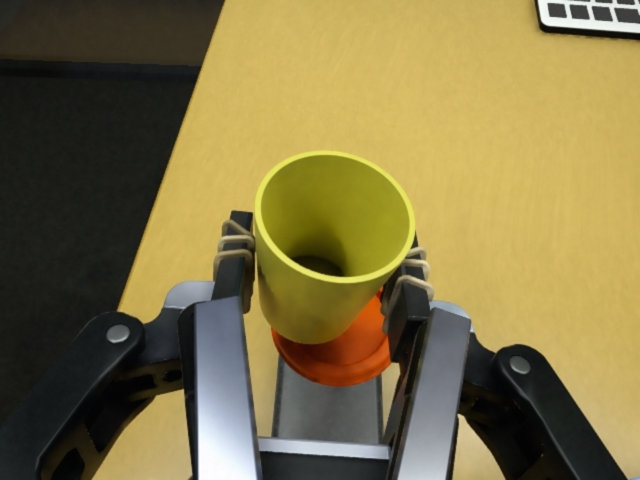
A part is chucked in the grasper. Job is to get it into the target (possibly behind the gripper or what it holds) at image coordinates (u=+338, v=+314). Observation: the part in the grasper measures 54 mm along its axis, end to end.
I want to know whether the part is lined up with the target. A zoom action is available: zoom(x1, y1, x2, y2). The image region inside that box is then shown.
zoom(160, 140, 410, 390)
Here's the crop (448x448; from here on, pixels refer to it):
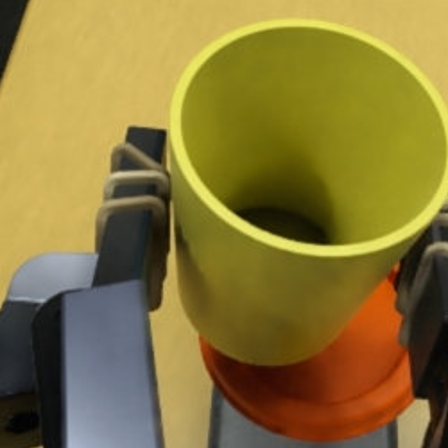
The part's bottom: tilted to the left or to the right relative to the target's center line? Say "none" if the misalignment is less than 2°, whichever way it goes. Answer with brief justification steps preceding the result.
Bottom at (266, 283)
50 mm back along its center line: (312, 140)
If it were straight, that would be at (258, 127)
The difference has a component of 53.3 px to the right
At about 6.35 px/mm, that's 53.3 / 6.35 = 8.4 mm
Its back end leans asin(8.4 / 50) = 10° that way, so its bottom points to the left
Answer: left
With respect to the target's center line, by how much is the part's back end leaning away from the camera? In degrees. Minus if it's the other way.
-2
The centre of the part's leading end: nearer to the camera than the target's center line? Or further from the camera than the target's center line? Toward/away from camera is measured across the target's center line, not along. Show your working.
Bottom at (266, 283), target at (319, 313)
Gap along the axis ≈ 11.1 mm
Pushed straight in, it lands at (267, 308)
Its miss has a component of 4.6 px further from the camera
Scale that way ≈ 4.2 px/mm
Offset = 4.6 / 4.2 = 1.1 mm
Answer: further
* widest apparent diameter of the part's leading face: 178 px
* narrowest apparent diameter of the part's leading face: 158 px
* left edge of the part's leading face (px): (176, 275)
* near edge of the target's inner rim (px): (321, 402)
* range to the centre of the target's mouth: 19.0 cm
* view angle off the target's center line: 27°
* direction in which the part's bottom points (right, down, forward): [-0.16, 0.55, 0.82]
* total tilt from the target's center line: 10°
